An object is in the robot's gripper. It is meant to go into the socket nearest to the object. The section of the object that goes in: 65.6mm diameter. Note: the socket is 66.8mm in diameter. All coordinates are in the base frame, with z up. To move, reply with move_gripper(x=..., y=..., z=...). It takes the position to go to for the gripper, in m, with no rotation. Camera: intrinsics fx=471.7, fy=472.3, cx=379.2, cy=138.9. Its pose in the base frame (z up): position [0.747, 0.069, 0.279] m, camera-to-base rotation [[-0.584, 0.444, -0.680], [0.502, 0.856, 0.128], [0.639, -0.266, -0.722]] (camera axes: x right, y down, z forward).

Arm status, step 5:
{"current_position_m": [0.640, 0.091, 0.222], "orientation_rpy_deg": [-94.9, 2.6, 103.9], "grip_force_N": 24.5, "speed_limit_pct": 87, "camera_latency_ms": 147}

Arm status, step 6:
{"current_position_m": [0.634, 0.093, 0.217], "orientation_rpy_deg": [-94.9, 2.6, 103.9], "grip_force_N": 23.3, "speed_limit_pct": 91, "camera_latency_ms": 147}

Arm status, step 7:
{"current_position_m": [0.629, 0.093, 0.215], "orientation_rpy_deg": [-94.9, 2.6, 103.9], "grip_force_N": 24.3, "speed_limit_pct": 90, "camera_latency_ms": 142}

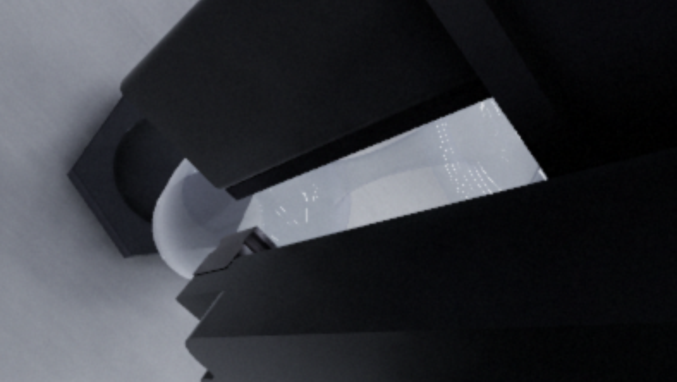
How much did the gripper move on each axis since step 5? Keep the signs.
[-0.011, 0.002, -0.007]
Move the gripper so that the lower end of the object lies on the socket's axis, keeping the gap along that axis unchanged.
move_gripper(x=0.625, y=0.059, z=0.215)
